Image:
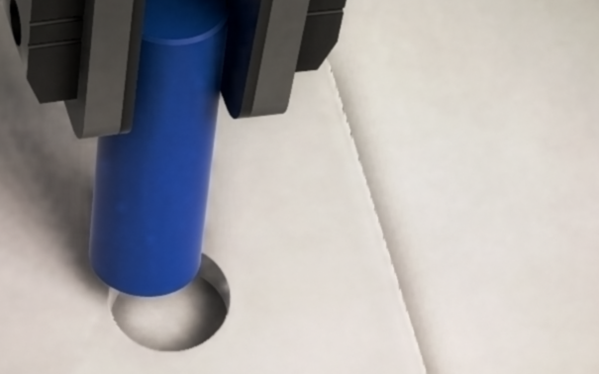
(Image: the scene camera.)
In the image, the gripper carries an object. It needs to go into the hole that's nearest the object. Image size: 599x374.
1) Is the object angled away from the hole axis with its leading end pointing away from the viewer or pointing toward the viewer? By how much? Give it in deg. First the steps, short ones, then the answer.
Leading end at (144, 258)
30 mm back along its center line: (159, 106)
If it were straight, that would be at (143, 152)
The difference has a component of 50.5 px away from the viewer
At about 6.36 px/mm, that's 50.5 / 6.36 = 7.9 mm
Its back end leans asin(7.9 / 30) = 15° that way, so its leading end points toward the viewer
=> 15 degrees toward
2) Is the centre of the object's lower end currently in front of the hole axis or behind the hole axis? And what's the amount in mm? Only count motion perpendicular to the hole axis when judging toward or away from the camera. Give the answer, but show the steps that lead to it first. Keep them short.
Leading end at (144, 258), hole at (169, 297)
Gap along the axis ≈ 2.5 mm
Pushed straight in, it lands at (144, 266)
Its miss has a component of 30.6 px away from the viewer
Scale that way ≈ 6.14 px/mm
Offset = 30.6 / 6.14 = 5.0 mm
=> 5.0 mm behind
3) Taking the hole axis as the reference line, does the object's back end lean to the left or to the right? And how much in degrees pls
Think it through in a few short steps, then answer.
Leading end at (144, 258)
30 mm back along its center line: (159, 106)
If it were straight, that would be at (143, 152)
The difference has a component of 16.0 px to the right
At about 7.4 px/mm, that's 16.0 / 7.4 = 2.2 mm
Its back end leans asin(2.2 / 30) = 4° that way, so its leading end points to the left
=> 4 degrees right
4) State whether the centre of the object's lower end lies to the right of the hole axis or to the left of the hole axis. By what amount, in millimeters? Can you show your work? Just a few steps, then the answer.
Leading end at (144, 258), hole at (169, 297)
Gap along the axis ≈ 2.5 mm
Pushed straight in, it lands at (144, 266)
Its miss has a component of 24.5 px to the left
Scale that way ≈ 6.97 px/mm
Offset = 24.5 / 6.97 = 3.5 mm
=> 3.5 mm left
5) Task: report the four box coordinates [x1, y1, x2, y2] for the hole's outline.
[109, 244, 228, 350]
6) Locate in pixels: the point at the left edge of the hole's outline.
(108, 297)
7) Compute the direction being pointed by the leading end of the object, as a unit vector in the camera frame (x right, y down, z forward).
[-0.10, 0.67, 0.73]
